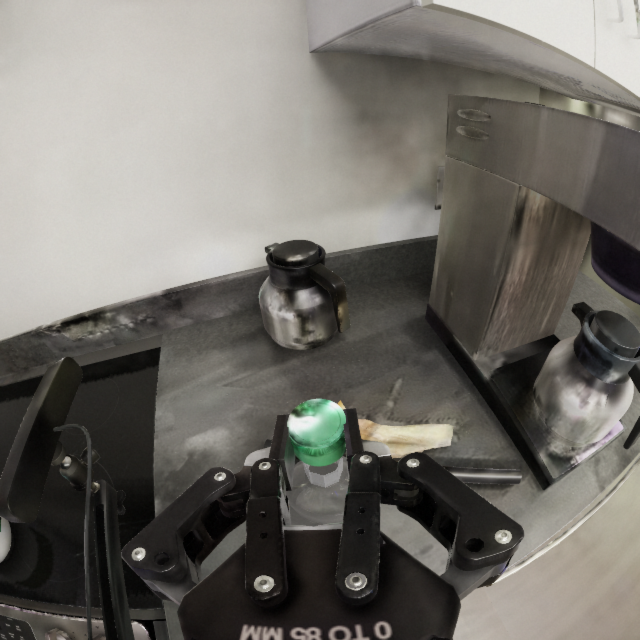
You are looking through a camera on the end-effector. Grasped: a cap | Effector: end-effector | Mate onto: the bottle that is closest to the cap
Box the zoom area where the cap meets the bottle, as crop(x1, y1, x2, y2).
crop(270, 400, 390, 520)
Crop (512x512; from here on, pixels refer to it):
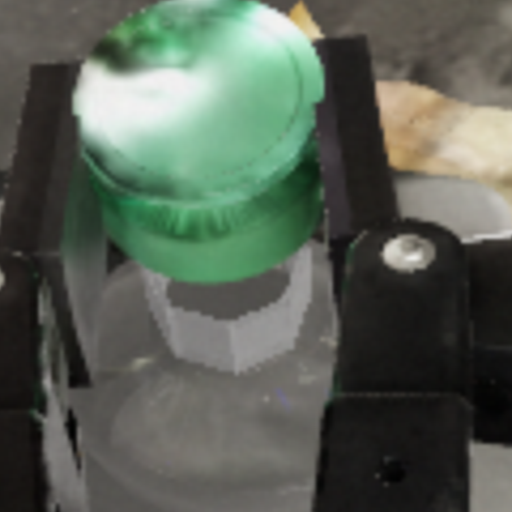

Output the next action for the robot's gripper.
Tilt the cap's upper end 3.0° right, pivoting on its bottom. Shift the cap 6.0 mm away from the camera. Then slide it straight on.
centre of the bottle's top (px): (225, 255)
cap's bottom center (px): (214, 179)
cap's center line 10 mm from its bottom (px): (205, 137)
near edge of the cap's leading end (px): (226, 284)
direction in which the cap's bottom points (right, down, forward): [0.11, 0.79, 0.60]
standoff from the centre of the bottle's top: 32.8 mm
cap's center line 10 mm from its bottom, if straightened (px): (209, 138)
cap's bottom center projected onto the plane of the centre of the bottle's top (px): (227, 291)
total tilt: 3.3°
